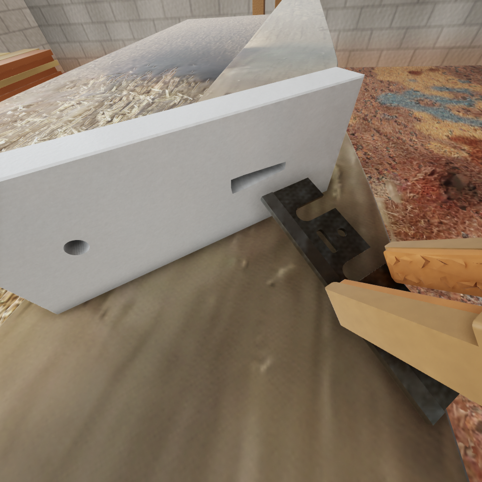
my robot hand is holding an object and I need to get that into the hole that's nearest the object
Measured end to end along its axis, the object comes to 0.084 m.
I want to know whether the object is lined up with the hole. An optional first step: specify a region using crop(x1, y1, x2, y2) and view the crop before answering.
crop(160, 90, 450, 380)
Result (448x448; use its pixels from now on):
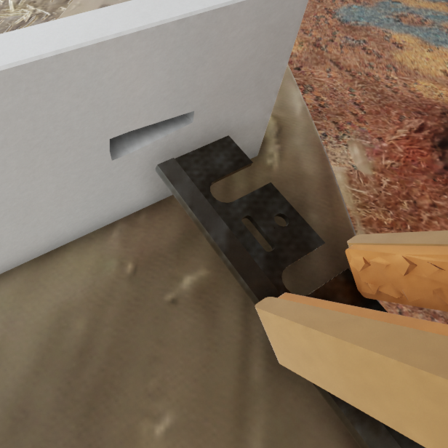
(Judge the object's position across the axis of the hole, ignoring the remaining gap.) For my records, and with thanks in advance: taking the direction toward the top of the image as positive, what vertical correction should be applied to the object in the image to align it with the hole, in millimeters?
-3.4 mm
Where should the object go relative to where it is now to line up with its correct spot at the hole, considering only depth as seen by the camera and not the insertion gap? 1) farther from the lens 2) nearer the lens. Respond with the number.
2
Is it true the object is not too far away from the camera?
No
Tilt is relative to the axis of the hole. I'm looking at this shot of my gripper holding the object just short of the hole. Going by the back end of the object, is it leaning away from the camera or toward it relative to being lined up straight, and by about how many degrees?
Away from the camera, 11°
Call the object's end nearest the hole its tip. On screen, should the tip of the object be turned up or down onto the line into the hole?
down
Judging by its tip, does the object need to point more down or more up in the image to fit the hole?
down
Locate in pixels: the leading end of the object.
[192, 152]
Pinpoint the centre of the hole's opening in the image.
[153, 133]
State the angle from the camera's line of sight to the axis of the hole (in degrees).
47°
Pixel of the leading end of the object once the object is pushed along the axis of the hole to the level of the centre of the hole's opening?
[164, 127]
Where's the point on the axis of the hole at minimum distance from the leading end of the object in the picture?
[180, 158]
